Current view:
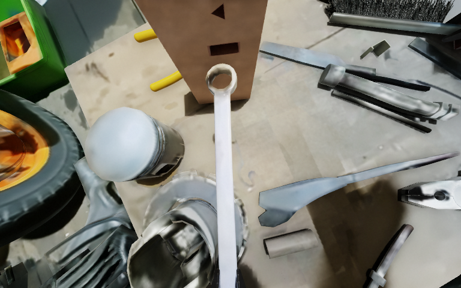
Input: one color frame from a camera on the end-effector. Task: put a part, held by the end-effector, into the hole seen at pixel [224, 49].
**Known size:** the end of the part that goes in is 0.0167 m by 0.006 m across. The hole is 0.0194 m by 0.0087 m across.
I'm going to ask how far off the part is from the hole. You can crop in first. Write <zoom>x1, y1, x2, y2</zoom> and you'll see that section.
<zoom>130, 0, 370, 240</zoom>
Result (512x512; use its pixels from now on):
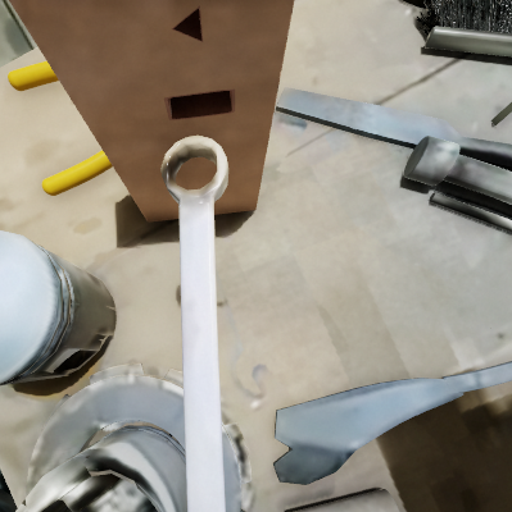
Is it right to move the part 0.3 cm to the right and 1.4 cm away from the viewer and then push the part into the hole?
No. Tilt the part's rear end 4° to the right and 3° toward the viewer, pivoting on its leading end. Twist it 4° clockwise, as seen from its rear end. Then make that move, and guide it straight in.
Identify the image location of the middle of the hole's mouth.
[200, 105]
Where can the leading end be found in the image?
[195, 142]
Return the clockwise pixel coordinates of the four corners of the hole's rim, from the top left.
[167, 98], [232, 89], [231, 112], [172, 119]
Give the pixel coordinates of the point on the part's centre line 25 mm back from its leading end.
[197, 237]
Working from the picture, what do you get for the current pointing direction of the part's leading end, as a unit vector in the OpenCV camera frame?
[-0.03, -1.00, 0.09]
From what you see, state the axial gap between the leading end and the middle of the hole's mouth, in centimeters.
2.3
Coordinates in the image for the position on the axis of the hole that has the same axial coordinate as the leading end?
[207, 172]
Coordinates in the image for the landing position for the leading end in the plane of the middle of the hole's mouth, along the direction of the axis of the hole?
[187, 66]
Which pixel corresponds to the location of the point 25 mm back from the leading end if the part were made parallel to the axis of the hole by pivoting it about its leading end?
[204, 234]
